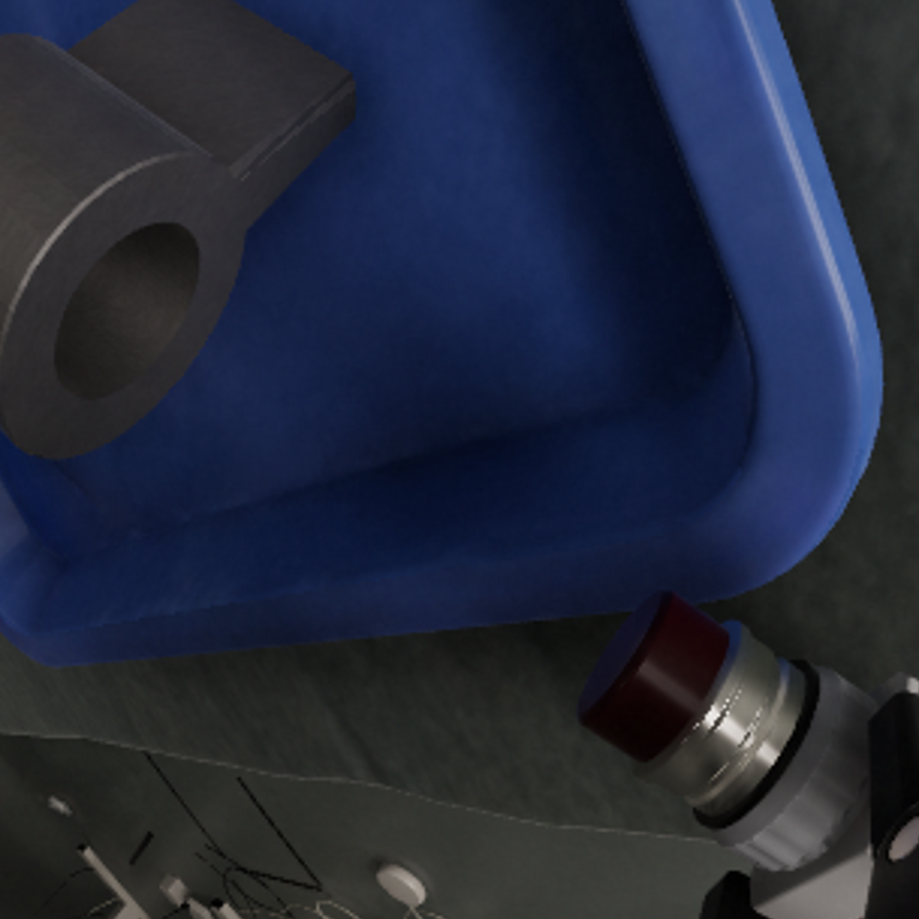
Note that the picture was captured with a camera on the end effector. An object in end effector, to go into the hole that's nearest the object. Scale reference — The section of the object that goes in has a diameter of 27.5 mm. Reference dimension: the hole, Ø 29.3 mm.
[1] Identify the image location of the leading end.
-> [617, 651]
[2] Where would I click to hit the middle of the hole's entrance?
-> [129, 312]
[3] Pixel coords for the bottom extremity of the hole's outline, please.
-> [72, 396]
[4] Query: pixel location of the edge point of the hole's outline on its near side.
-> [84, 276]
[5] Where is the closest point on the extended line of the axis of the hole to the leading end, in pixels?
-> [607, 667]
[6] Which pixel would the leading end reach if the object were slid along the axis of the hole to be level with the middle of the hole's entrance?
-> [137, 297]
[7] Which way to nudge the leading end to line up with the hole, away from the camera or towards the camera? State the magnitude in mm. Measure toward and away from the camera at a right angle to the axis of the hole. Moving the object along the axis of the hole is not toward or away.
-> away, 1 mm
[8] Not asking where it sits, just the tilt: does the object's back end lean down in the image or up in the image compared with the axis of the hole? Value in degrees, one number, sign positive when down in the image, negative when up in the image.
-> 0
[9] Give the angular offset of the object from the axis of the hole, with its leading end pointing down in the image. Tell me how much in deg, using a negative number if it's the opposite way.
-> 0
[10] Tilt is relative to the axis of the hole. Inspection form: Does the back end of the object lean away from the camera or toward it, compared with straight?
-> The back end leans 11° away from the camera.
